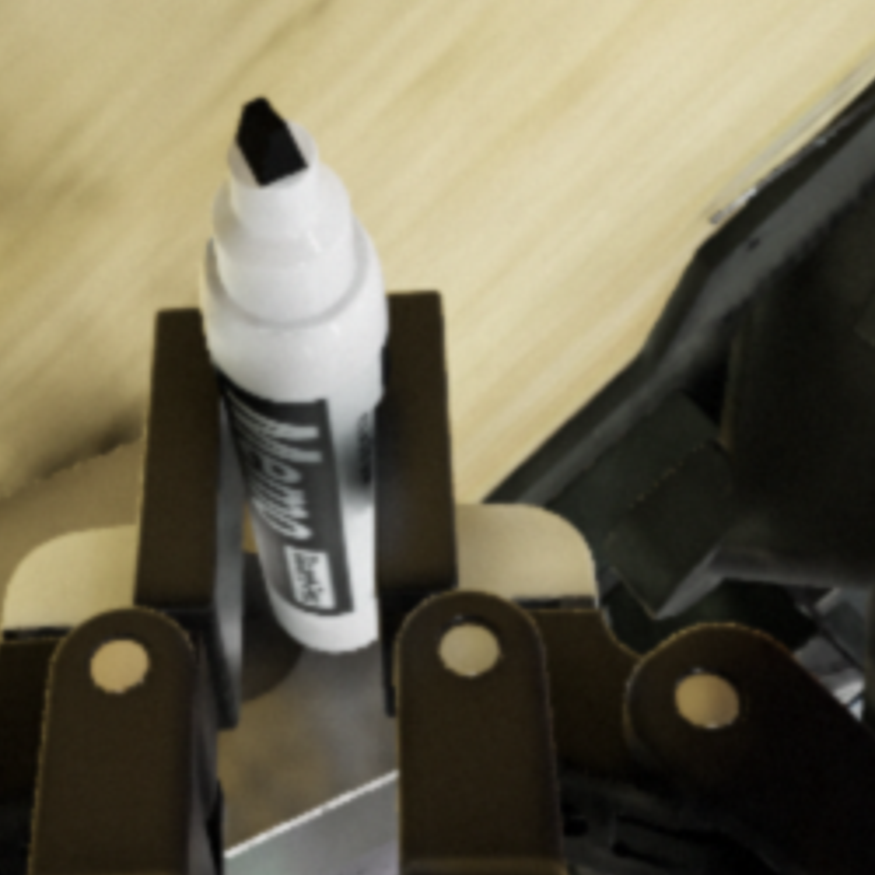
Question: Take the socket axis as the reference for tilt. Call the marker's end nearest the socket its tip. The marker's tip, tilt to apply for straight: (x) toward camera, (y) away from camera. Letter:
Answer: x
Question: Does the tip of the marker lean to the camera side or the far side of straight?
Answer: It leans to the far side, by 4°.
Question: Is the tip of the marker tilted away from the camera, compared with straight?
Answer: Yes
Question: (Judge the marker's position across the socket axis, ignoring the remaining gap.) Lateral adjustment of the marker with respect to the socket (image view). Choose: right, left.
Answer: Left
